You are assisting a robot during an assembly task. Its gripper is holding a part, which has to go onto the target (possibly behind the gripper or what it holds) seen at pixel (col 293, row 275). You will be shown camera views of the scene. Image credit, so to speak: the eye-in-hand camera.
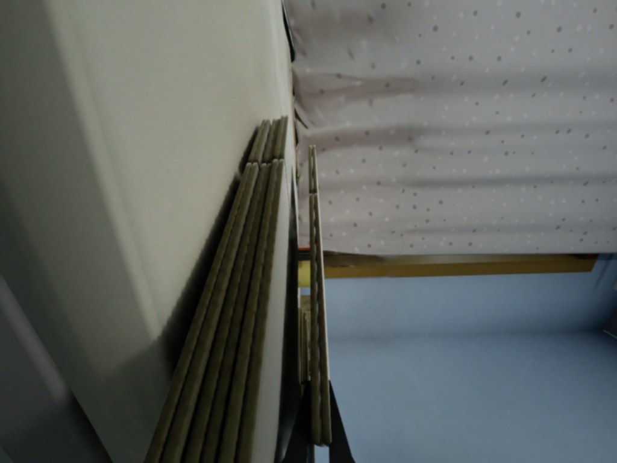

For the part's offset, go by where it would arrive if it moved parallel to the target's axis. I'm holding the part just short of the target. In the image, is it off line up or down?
down

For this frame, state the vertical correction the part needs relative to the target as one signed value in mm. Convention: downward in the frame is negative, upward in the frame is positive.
+9 mm

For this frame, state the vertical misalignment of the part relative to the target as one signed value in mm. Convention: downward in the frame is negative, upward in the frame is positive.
-9 mm

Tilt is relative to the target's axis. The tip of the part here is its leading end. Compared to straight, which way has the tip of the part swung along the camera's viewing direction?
Away from the camera

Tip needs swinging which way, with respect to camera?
Toward the camera.
